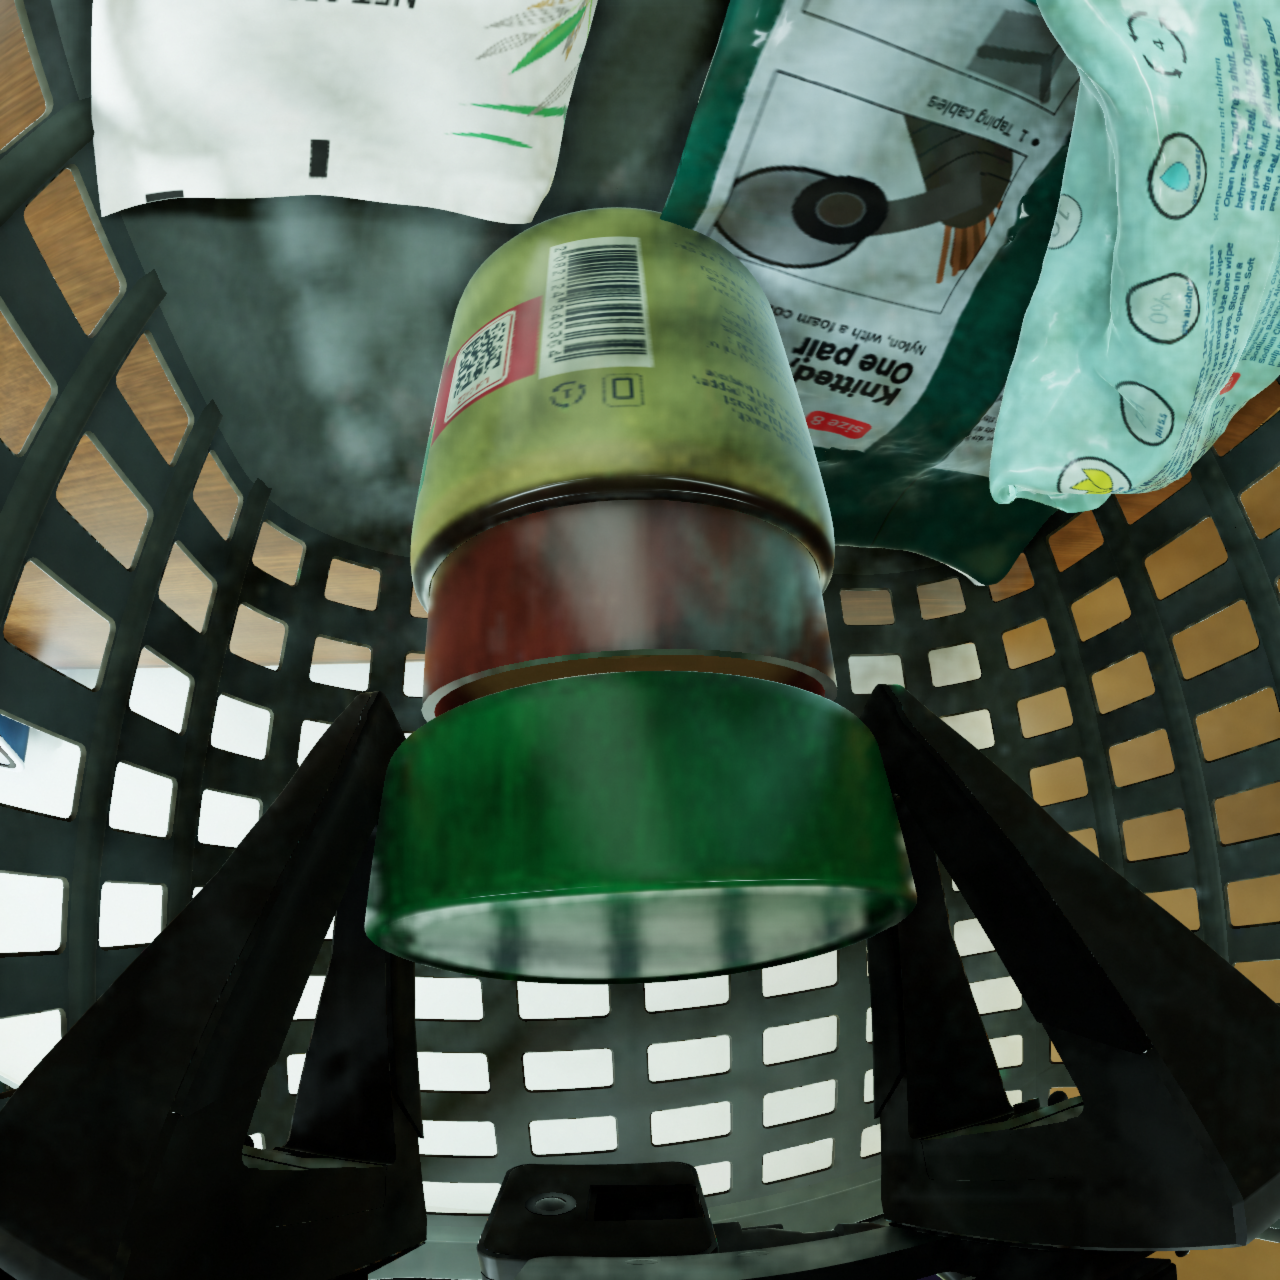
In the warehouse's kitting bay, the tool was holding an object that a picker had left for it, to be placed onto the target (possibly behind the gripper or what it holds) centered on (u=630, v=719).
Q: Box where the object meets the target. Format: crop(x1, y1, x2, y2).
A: crop(230, 390, 980, 1140)
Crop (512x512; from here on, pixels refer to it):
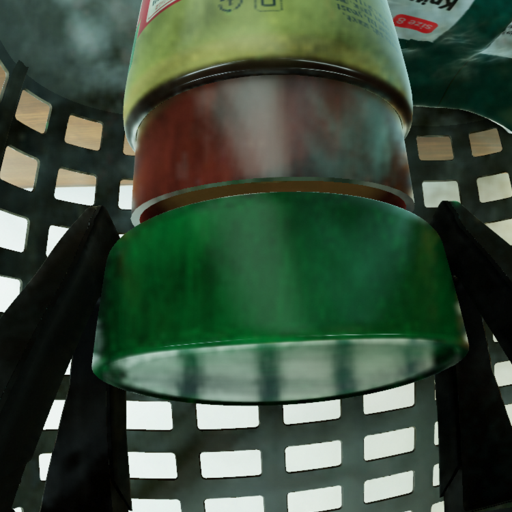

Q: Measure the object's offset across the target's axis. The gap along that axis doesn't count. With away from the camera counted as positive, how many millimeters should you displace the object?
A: 2.4 mm

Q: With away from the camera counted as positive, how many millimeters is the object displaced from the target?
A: -2.4 mm

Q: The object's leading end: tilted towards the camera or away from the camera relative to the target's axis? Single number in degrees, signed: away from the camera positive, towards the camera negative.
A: 17

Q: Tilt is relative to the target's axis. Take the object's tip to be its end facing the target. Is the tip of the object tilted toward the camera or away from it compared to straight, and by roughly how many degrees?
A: Away from the camera, 17°

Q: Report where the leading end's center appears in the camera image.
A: (276, 286)

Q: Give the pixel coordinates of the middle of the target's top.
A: (273, 225)

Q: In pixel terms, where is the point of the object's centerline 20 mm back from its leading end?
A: (282, 385)

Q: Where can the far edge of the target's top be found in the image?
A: (274, 250)

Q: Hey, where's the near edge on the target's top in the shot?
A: (271, 176)

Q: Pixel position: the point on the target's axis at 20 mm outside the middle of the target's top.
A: (278, 320)

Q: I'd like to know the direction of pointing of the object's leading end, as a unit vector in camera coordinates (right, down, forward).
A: [-0.05, -0.79, 0.61]

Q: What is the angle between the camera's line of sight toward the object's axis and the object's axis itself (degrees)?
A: 68 degrees

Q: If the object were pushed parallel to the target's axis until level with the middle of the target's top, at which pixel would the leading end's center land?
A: (273, 222)
